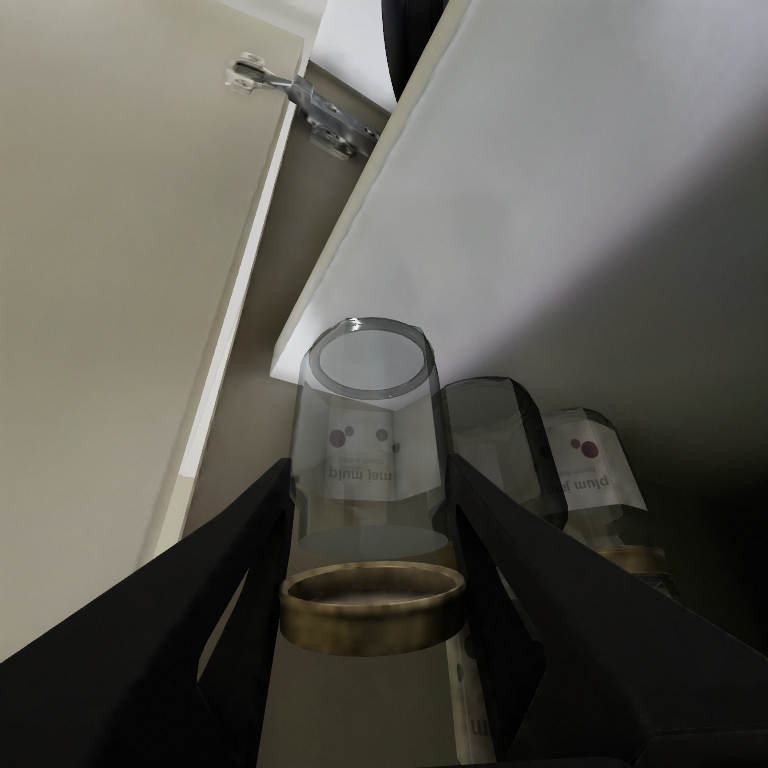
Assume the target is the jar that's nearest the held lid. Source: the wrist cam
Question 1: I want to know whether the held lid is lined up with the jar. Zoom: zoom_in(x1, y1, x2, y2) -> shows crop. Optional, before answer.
zoom_in(240, 460, 510, 730)
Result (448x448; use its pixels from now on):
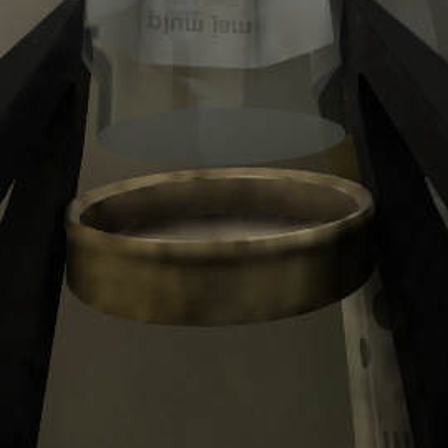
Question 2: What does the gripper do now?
Swing the held lid's back end 20 deg closer to the camera, pivoting on its leading end. Then push it straight on.
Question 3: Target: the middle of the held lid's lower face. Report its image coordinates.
(220, 196)
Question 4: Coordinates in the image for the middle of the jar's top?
(221, 141)
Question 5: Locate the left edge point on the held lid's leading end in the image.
(67, 202)
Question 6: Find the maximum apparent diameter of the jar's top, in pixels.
250
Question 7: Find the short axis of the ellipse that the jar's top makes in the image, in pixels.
57
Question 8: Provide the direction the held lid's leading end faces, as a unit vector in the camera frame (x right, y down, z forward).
[-0.03, -0.97, 0.26]
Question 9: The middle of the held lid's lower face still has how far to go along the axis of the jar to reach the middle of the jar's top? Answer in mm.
8 mm
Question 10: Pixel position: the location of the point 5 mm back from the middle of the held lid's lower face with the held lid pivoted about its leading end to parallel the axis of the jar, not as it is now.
(220, 232)
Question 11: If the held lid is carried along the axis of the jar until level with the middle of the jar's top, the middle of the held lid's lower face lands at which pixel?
(219, 140)
